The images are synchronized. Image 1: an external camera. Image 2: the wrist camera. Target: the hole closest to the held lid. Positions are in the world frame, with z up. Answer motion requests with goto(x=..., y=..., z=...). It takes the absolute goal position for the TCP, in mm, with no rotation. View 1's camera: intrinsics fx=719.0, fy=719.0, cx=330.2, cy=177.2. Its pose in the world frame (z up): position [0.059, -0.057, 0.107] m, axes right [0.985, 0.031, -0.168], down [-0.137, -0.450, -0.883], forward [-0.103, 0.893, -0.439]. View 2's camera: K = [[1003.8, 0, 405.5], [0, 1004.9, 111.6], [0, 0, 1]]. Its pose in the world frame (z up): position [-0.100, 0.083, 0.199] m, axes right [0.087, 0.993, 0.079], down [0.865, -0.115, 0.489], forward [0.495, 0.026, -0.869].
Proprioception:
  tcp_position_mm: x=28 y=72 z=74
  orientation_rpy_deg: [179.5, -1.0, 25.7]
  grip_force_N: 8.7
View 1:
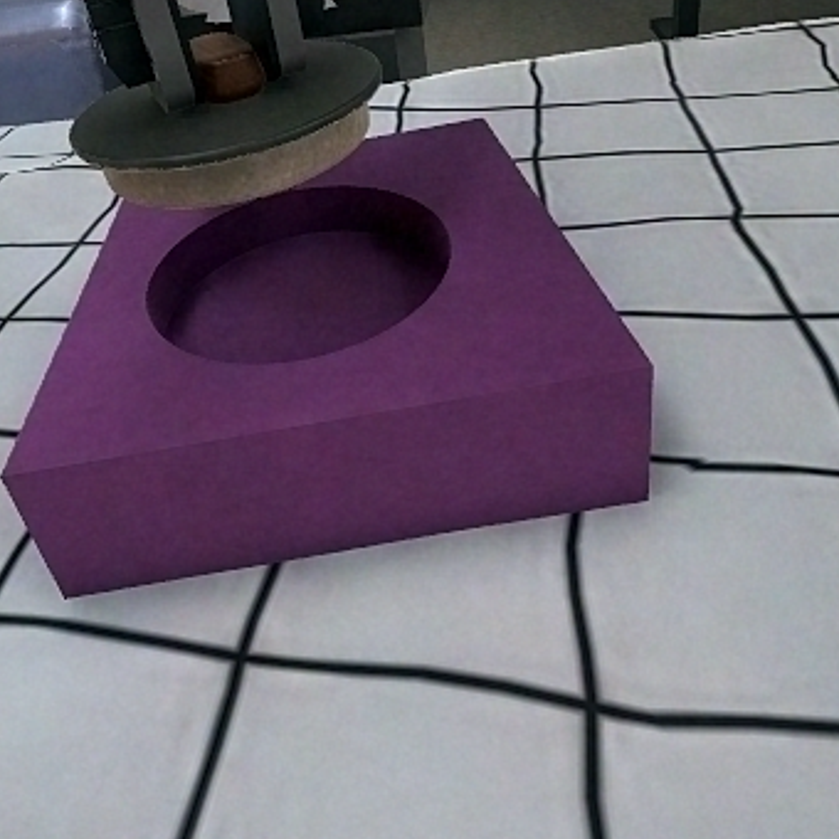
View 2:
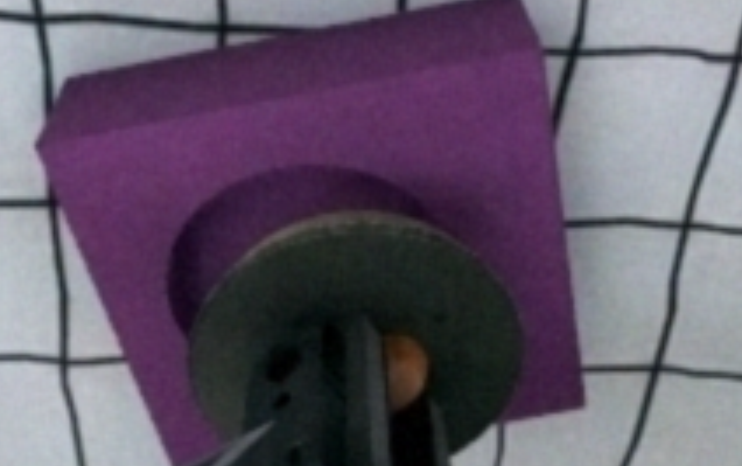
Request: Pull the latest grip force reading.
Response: 8.7 N
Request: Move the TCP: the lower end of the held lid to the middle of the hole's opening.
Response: goto(x=36, y=63, z=52)
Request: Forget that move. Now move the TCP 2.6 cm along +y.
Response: goto(x=28, y=98, z=74)
